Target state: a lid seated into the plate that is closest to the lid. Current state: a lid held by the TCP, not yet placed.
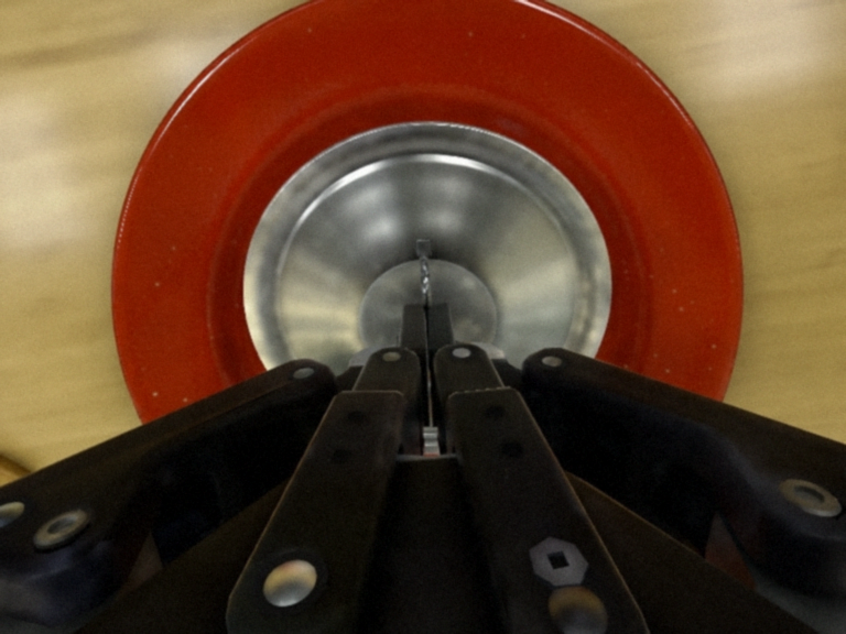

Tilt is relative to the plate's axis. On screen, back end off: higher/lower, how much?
Lower, 16°
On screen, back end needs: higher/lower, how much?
Higher, 16°
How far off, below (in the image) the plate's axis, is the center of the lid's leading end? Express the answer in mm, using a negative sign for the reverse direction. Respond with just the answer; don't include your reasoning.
-13
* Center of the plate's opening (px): (427, 332)
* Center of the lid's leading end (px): (426, 311)
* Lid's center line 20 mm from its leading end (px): (427, 341)
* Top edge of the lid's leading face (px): (427, 144)
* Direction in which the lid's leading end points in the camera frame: [-0.01, -0.46, 0.89]
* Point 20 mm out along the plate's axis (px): (427, 344)
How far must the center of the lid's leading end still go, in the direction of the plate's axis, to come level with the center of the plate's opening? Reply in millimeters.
Hard to tell when looking along the axis: probably 10 to 29 mm. A look from the side would help.
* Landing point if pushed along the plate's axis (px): (426, 300)
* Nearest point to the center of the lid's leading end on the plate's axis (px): (427, 348)
